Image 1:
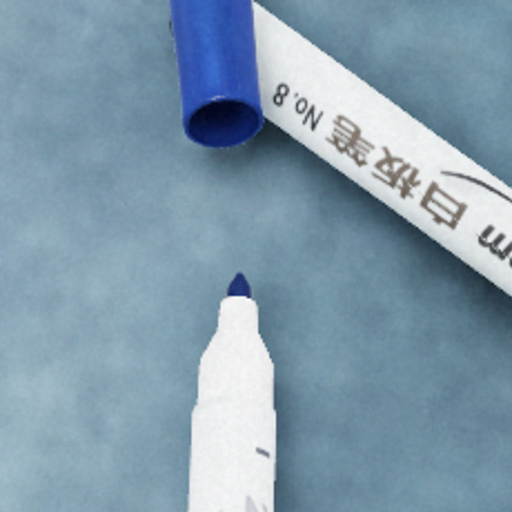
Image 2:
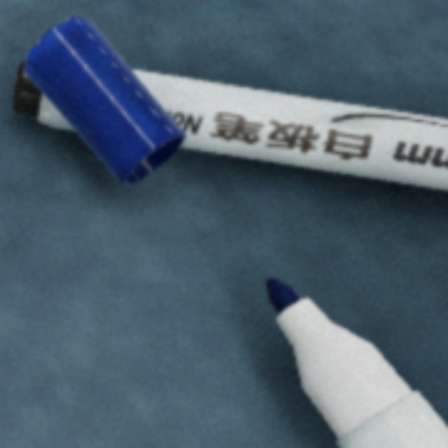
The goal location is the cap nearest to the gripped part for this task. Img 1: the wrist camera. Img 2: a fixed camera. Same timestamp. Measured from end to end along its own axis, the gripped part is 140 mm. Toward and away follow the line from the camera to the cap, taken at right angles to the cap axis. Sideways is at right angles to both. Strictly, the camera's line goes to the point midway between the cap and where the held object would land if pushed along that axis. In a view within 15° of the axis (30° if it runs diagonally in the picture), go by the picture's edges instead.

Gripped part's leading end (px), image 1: [239, 275]
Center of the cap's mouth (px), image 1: [223, 124]
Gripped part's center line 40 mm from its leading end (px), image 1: [231, 490]
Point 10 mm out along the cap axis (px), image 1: [229, 178]
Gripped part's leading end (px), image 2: [269, 280]
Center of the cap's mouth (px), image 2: [154, 160]
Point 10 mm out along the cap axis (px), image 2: [190, 202]
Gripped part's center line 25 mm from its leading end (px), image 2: [371, 410]
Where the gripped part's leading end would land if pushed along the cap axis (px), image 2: [159, 152]
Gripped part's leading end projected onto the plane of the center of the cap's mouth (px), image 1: [223, 113]

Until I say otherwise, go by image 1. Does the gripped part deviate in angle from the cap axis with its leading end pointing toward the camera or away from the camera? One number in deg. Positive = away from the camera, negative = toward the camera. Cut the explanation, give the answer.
8

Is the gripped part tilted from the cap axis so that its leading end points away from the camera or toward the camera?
Away

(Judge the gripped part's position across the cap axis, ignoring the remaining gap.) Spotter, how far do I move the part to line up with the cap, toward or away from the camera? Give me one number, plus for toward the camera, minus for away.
-3.1 mm

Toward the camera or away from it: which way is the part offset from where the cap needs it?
Toward

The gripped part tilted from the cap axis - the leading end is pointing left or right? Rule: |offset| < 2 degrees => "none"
Right

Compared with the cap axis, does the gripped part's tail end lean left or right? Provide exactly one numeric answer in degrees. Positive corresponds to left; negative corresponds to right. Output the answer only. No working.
8

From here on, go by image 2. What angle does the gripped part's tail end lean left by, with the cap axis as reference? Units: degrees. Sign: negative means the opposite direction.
3
